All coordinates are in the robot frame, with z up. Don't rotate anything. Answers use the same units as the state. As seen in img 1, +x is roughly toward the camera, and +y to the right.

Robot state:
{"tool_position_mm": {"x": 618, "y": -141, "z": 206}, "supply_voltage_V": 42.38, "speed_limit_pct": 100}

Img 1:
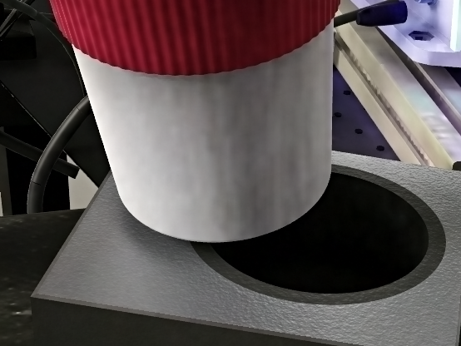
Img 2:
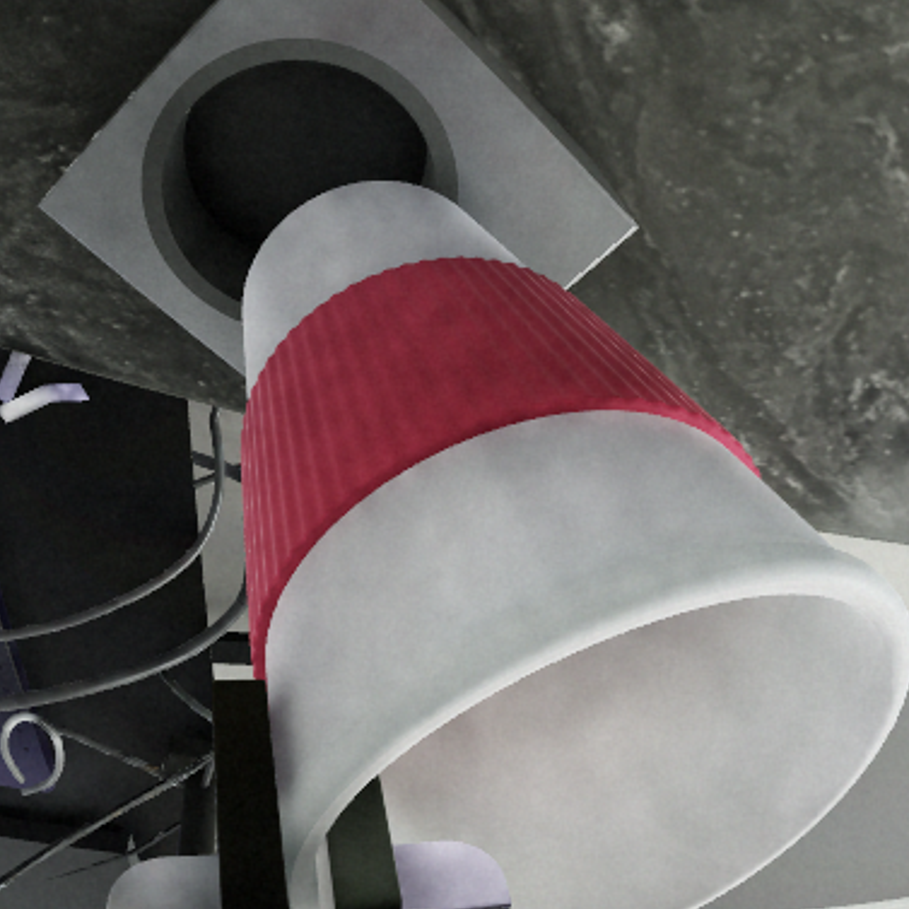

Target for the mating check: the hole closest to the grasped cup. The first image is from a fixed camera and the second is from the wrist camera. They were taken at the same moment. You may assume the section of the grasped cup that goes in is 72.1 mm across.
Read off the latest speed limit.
100%
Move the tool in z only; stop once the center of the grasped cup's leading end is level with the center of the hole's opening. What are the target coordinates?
{"x": 618, "y": -141, "z": 195}
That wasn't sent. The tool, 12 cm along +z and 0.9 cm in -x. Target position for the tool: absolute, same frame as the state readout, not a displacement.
{"x": 609, "y": -141, "z": 326}
